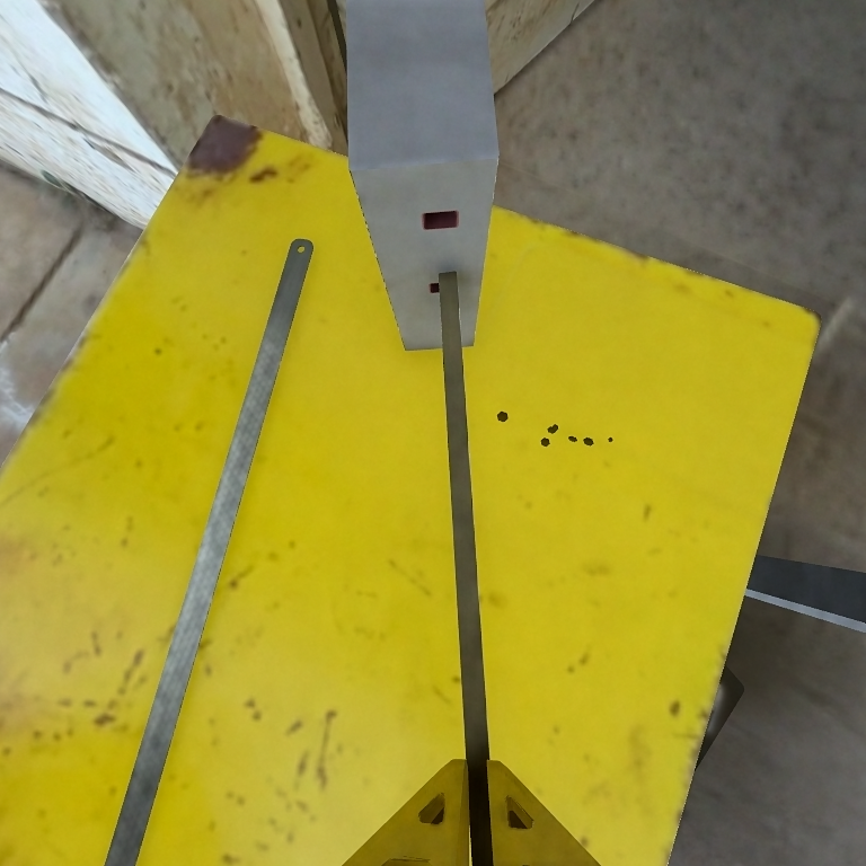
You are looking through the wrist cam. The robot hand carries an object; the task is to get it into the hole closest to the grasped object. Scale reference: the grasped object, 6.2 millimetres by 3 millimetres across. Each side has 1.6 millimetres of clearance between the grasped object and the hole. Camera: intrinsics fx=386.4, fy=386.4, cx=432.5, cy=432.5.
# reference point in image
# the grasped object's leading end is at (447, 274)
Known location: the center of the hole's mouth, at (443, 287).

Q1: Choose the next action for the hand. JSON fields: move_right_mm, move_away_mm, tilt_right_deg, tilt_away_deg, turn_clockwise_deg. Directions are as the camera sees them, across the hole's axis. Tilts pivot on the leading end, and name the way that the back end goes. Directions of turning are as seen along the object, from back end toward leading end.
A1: {"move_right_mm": -1.8, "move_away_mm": 9.7, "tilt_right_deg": 0, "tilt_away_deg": 1, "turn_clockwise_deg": 5}
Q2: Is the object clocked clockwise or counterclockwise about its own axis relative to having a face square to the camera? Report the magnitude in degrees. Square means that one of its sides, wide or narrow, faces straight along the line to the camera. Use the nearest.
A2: Unclear from this view: probably between 4° clockwise and 25° counterclockwise. A closer look or another angle would help.
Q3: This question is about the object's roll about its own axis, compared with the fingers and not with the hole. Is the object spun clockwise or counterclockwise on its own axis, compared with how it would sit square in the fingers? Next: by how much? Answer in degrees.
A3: Hard to tell from this view: somewhere between 12° clockwise and 16° counterclockwise. A closer look or another angle would help.
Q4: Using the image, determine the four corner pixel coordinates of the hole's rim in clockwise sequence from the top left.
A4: (429, 283), (456, 281), (456, 291), (430, 293)
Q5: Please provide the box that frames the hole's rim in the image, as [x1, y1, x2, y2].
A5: [429, 281, 456, 293]
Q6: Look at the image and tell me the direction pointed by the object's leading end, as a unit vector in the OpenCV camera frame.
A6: [-0.05, -0.98, 0.20]
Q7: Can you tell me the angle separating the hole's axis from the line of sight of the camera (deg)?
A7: 59
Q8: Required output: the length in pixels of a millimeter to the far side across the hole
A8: 1.5
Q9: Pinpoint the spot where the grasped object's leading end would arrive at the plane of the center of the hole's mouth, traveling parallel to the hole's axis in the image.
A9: (447, 271)
